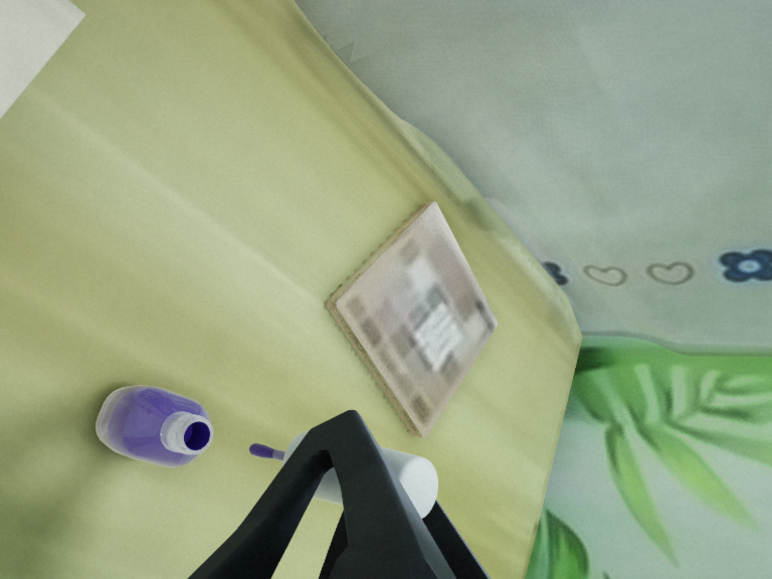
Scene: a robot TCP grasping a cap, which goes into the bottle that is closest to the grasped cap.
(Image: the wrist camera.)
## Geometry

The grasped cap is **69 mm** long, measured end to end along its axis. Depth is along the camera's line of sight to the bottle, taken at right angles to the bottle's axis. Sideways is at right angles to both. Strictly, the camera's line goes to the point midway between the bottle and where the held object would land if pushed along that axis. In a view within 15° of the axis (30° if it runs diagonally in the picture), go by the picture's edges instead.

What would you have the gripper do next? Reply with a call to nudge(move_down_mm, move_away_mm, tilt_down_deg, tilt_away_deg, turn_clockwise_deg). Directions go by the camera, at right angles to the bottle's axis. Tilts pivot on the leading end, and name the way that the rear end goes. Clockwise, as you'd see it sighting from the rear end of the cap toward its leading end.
nudge(0.2, -6.4, 0, 0, 0)
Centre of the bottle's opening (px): (197, 435)
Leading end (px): (253, 448)
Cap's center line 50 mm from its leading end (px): (363, 475)
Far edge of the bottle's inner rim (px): (209, 438)
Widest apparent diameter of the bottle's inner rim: 29 px
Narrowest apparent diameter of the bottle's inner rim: 24 px
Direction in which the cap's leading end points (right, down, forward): [-0.70, 0.06, 0.71]
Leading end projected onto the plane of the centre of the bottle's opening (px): (214, 439)
